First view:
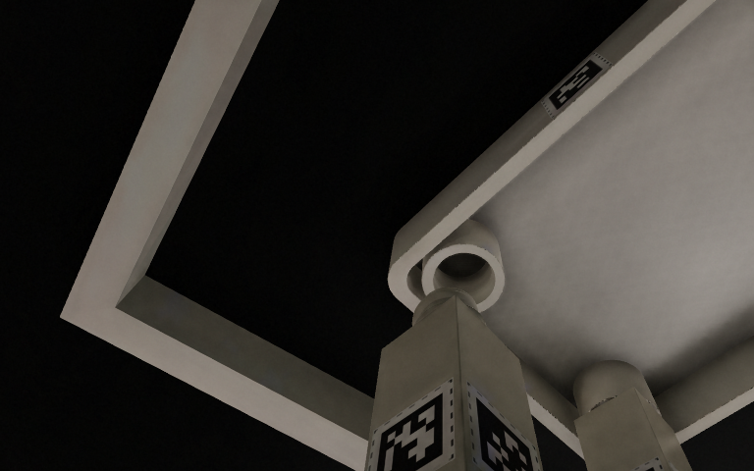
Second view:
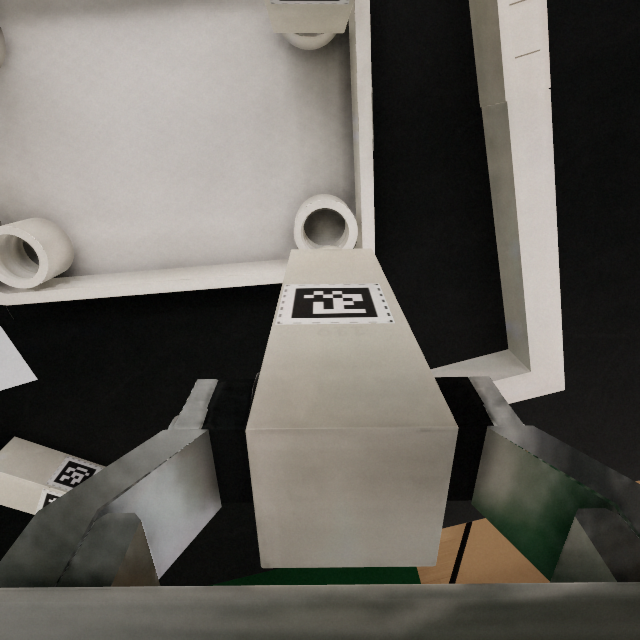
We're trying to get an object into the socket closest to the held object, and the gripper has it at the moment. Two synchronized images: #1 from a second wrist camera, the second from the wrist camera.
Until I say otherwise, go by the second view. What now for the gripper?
Move the object 1 mm left and 9 mm toward the top of the picture. Then slide it straight in.
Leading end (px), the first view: [448, 311]
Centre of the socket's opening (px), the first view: [463, 280]
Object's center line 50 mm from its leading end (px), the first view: [451, 406]
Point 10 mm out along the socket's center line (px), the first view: [464, 293]
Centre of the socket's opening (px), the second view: [324, 232]
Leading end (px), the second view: [329, 267]
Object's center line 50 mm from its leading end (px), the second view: [333, 312]
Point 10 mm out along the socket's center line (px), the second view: [325, 236]
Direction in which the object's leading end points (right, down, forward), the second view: [0.00, -0.41, 0.91]
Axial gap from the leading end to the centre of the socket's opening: 33 mm
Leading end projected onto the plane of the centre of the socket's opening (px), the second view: [326, 249]
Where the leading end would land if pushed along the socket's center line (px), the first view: [447, 266]
